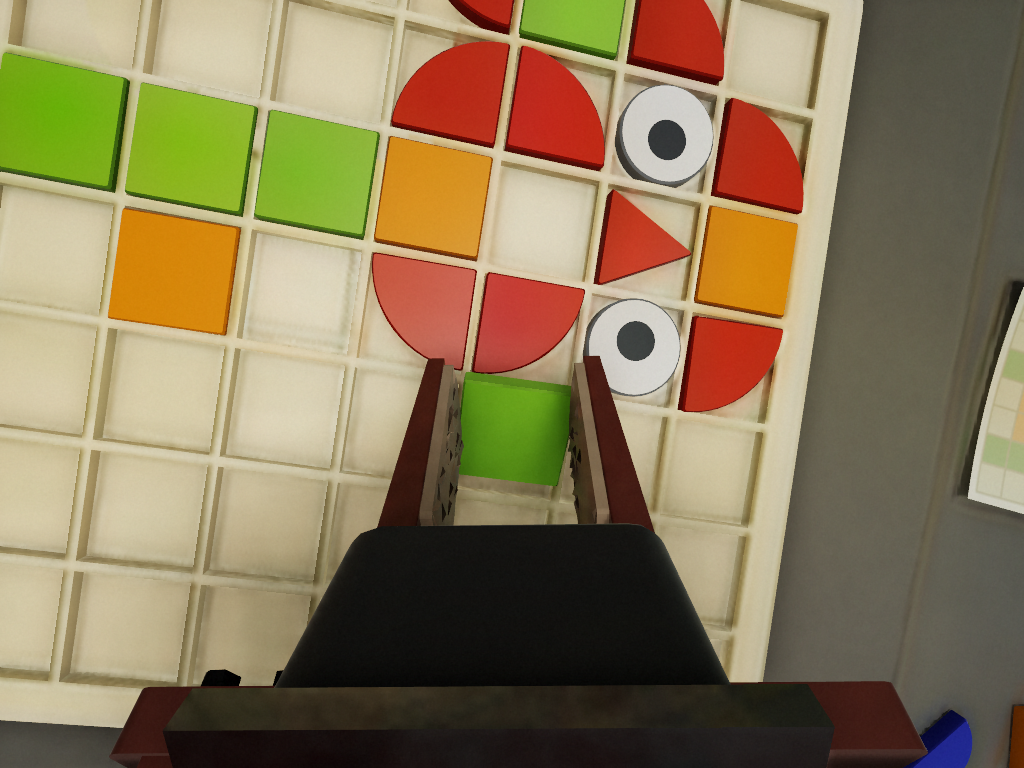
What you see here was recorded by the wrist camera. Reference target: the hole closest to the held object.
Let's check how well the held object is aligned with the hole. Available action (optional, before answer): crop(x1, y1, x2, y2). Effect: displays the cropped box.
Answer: crop(420, 270, 680, 530)
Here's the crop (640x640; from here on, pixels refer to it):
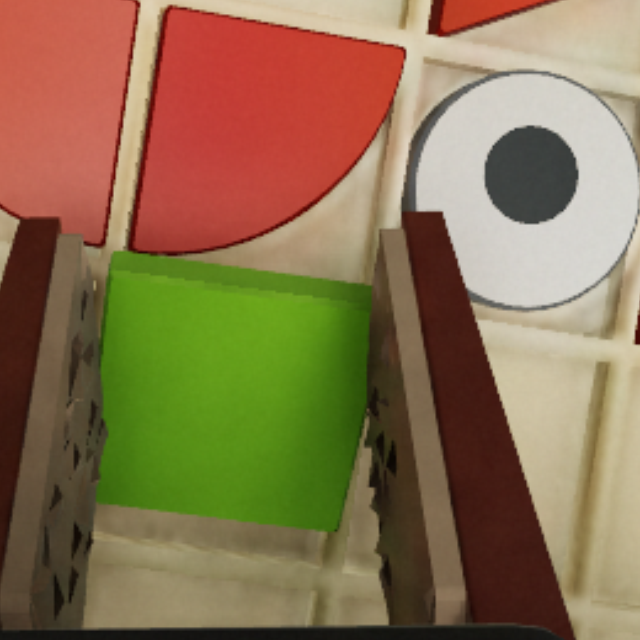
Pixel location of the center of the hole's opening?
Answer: (221, 428)
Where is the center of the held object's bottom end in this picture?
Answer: (229, 386)
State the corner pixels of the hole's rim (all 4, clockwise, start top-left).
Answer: (117, 283), (361, 321), (321, 570), (77, 538)
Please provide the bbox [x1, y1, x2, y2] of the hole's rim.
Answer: [77, 283, 361, 570]
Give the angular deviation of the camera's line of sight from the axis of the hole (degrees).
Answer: 11°
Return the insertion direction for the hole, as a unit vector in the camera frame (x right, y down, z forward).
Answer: [-0.12, -0.03, 0.99]
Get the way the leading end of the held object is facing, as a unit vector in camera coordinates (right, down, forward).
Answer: [0.01, -0.46, 0.89]
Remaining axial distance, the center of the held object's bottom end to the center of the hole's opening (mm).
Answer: Can't tell exactly from nearly end-on: about 1 to 15 mm. A side view would settle it.
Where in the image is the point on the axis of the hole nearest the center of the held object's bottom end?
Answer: (232, 441)
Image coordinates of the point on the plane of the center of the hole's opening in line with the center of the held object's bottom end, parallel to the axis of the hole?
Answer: (218, 376)
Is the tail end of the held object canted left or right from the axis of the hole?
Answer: left
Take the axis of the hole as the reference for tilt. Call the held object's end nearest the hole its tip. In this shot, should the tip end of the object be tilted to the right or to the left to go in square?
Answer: It should be tilted to the left.
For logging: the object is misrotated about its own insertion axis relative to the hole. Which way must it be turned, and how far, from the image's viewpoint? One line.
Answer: clockwise 2 degrees
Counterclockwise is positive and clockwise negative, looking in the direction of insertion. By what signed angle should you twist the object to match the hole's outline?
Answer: -2°
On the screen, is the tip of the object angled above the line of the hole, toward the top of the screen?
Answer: Yes
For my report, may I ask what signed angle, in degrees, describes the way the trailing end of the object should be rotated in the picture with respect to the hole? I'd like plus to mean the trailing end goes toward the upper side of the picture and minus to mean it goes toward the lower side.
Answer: +26°
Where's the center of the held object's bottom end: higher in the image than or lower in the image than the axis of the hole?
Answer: higher
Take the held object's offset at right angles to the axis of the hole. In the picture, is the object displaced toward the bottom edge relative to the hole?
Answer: No
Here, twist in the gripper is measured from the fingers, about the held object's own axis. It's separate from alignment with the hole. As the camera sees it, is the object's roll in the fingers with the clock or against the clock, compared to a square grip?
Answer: with the clock
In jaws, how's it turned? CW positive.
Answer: +10°
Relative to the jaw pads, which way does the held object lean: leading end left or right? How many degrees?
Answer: 0°
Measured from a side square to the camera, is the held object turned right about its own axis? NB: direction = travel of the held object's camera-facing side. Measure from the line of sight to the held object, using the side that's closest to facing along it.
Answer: yes
